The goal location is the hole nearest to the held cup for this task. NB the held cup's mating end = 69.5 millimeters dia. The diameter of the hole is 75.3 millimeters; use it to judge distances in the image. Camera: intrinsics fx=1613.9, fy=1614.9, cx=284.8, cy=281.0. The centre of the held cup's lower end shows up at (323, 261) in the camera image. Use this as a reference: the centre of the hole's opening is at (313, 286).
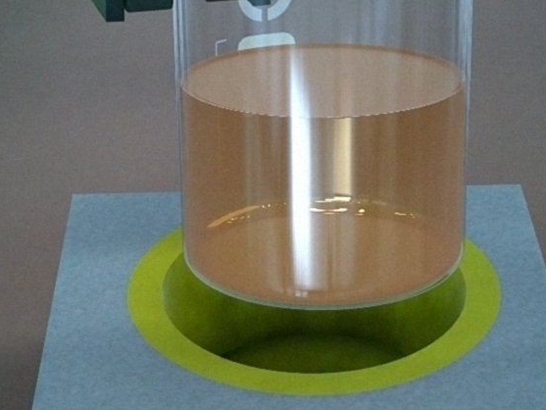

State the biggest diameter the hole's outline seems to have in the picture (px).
304

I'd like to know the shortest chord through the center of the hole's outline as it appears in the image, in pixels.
161

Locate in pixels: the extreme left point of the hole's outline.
(161, 286)

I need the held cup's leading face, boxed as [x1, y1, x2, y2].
[189, 216, 457, 314]

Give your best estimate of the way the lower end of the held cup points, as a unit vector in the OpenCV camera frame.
[0.01, 0.93, 0.37]

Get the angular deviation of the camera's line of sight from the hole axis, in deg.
58

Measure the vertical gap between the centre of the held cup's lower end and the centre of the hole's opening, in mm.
5.0

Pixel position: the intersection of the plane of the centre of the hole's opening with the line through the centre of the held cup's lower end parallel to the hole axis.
(323, 278)

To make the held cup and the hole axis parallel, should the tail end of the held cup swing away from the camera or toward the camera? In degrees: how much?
10° toward

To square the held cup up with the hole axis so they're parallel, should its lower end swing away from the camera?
yes

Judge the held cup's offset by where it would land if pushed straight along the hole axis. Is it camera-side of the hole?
No.
